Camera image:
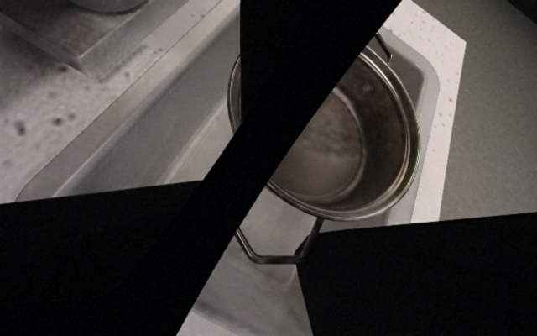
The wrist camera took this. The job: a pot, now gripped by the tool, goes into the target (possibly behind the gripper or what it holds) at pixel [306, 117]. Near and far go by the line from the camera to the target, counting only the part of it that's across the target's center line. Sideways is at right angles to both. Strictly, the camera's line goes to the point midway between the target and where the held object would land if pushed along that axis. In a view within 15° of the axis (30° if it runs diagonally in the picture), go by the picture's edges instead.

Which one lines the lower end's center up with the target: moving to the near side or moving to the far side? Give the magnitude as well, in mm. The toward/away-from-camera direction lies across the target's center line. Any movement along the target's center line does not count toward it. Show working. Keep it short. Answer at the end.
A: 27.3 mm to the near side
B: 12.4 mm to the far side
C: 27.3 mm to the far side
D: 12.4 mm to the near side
Lower end at (307, 135), target at (306, 117)
Gap along the axis ≈ 4.3 mm
Pushed straight in, it lands at (304, 138)
Its miss has a component of 16.0 px to the near side
Scale that way ≈ 1.29 px/mm
Offset = 16.0 / 1.29 = 12.4 mm
Answer: B
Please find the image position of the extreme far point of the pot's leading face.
(341, 98)
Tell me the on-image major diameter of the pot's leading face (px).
135 px
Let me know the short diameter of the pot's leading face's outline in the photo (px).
114 px
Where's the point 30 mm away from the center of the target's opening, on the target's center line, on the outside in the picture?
(332, 88)
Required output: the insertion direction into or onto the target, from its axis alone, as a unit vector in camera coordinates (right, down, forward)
[-0.26, 0.25, 0.93]
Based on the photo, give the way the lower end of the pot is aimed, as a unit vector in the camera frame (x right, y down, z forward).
[-0.27, 0.24, 0.93]
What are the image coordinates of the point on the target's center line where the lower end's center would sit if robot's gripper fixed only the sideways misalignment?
(309, 114)
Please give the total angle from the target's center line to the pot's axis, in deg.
1°
